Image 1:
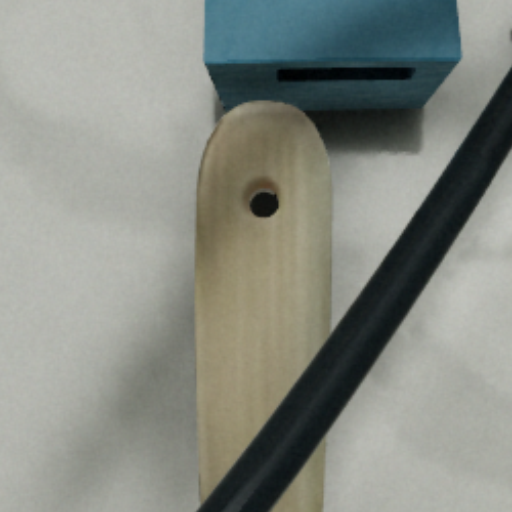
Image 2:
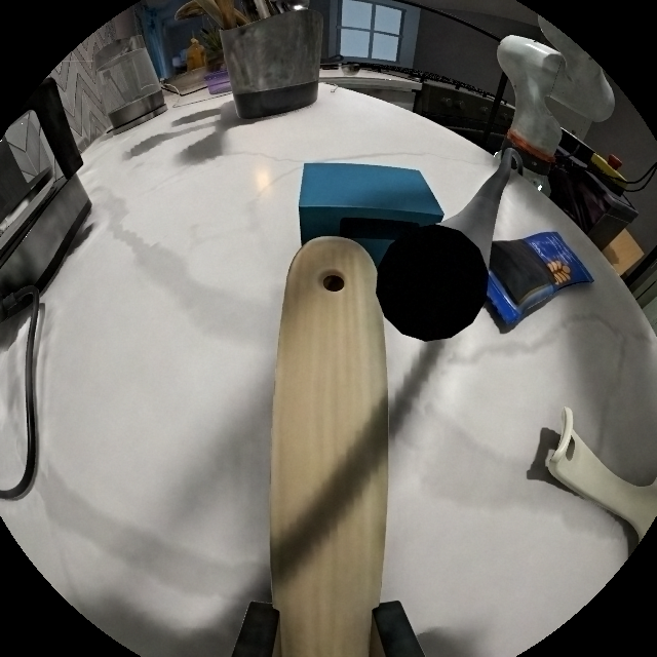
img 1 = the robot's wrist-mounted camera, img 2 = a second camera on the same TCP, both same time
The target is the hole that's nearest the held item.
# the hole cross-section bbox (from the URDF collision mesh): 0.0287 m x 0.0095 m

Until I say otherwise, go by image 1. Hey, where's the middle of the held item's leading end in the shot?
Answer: [267, 103]
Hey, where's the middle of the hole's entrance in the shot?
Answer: [345, 74]
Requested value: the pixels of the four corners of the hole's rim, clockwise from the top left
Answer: [275, 68], [418, 67], [410, 79], [276, 81]
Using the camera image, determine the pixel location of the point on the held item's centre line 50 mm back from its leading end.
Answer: [259, 345]
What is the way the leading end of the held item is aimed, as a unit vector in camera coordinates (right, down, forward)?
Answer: [0.03, -0.99, 0.14]
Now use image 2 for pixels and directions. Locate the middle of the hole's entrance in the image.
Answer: [379, 229]
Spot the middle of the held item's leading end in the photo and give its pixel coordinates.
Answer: [334, 243]
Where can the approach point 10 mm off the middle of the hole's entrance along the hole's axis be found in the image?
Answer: [384, 248]
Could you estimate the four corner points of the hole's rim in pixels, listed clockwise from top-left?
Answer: [340, 217], [420, 222], [414, 241], [339, 237]
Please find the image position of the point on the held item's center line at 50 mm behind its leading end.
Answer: [328, 388]
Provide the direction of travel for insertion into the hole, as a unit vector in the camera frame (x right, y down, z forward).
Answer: [-0.02, -0.87, 0.49]
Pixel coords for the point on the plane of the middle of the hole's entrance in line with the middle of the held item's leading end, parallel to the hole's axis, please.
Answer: [333, 233]
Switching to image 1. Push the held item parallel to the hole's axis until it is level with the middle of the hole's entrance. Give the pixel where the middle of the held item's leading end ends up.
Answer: [267, 79]
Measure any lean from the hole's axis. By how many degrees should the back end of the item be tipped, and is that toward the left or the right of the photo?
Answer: 3°, toward the right.
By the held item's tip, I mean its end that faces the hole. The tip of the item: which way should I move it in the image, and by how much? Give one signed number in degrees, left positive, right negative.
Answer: 3°
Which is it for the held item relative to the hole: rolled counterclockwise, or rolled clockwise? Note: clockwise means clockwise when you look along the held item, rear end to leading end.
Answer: clockwise
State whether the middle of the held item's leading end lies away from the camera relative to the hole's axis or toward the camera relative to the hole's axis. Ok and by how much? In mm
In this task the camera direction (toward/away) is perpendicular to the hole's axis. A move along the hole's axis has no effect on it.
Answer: away, 2 mm
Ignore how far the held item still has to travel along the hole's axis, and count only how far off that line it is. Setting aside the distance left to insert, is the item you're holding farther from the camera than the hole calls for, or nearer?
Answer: Farther
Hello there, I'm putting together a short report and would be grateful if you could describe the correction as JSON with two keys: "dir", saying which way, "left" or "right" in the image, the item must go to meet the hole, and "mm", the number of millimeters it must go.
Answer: {"dir": "right", "mm": 16}
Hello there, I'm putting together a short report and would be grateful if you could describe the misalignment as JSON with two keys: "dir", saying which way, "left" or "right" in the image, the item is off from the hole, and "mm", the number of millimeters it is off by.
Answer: {"dir": "left", "mm": 16}
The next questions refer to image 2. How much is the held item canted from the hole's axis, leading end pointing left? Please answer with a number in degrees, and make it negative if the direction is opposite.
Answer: -3
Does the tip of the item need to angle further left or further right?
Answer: Further left
